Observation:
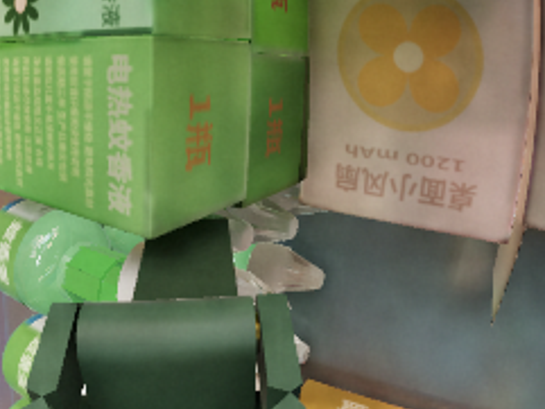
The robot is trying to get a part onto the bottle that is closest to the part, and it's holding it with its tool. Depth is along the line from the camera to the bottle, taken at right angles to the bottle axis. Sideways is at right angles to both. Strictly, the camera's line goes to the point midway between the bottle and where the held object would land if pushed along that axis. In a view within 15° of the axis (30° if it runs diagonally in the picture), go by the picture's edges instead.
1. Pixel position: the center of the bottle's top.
[119, 288]
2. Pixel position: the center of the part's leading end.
[138, 282]
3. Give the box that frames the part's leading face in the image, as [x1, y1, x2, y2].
[116, 240, 158, 324]
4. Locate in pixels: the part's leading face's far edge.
[155, 290]
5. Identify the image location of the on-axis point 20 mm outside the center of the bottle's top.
[168, 307]
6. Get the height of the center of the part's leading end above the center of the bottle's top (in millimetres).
6.4 mm
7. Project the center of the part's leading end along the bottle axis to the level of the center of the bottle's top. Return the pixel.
[124, 276]
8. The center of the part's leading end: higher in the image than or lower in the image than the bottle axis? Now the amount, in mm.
Higher, 3.9 mm
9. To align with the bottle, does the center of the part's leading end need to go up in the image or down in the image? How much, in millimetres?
Down, 3.9 mm
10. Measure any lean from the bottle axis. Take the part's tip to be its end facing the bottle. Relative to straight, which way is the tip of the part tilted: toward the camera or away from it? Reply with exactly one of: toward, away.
toward
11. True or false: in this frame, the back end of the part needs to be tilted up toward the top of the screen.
False
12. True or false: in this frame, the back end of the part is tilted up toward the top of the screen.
True
